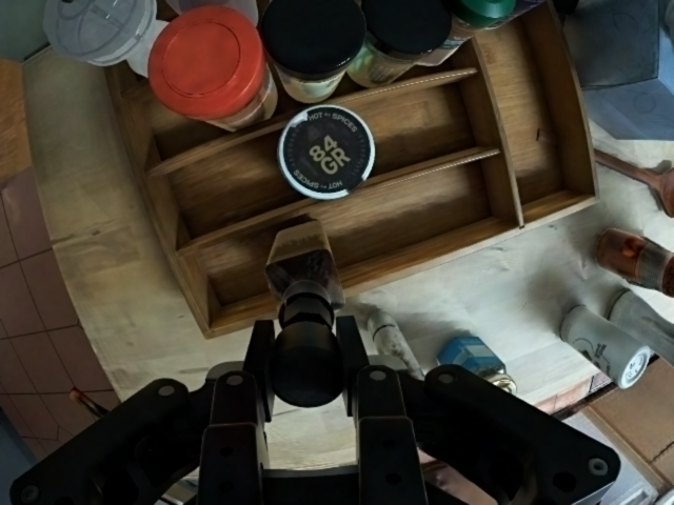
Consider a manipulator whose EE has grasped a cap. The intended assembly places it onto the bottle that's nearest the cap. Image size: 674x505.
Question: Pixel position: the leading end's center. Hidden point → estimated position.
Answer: [306, 350]
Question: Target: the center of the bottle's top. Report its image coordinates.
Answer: [306, 334]
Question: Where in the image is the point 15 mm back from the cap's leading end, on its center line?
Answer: [307, 372]
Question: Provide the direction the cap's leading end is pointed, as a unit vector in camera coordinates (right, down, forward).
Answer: [-0.09, -0.27, 0.96]
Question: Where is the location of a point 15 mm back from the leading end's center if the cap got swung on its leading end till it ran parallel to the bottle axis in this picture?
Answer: [307, 372]
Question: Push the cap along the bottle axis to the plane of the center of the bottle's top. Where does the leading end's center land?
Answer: [306, 337]
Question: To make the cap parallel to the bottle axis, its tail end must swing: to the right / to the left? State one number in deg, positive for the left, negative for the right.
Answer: 0
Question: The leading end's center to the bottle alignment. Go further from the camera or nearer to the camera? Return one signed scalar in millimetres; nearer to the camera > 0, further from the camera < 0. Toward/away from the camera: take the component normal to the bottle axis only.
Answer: +1.6
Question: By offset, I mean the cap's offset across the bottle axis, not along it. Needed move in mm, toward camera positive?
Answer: 1.6 mm
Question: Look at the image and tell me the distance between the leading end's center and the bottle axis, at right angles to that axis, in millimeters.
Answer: 1.6
